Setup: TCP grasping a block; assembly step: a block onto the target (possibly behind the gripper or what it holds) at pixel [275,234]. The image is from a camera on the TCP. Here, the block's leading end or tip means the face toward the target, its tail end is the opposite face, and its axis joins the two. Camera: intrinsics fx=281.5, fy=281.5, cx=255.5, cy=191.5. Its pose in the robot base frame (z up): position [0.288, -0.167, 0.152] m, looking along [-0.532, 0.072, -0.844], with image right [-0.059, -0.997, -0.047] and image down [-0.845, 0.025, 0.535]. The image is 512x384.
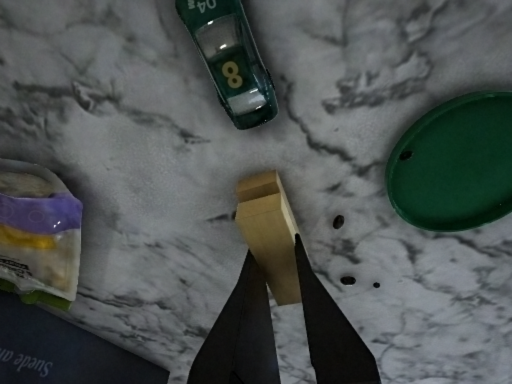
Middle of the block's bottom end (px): (279, 245)
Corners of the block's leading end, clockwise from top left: (237, 203), (280, 191), (314, 281), (278, 287)
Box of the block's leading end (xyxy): [237, 191, 314, 287]
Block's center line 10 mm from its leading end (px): (279, 257)
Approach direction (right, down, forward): [0.05, -0.53, 0.84]
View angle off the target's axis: 40.9°
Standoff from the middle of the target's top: 8.2 mm
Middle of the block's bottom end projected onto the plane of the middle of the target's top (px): (279, 236)
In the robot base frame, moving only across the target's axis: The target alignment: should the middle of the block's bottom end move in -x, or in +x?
+x
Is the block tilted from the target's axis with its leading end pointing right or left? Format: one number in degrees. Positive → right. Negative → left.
1.2
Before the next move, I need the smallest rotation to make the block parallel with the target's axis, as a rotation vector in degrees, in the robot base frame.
[1, 0, 0]
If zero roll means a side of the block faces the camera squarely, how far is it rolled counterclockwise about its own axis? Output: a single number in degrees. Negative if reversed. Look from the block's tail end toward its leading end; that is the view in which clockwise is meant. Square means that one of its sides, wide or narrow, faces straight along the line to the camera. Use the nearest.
17.3
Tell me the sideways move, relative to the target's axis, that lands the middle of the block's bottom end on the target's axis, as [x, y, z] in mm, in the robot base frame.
[2.0, 1.9, 0.0]
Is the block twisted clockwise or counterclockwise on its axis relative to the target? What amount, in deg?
Clockwise, 0.5°
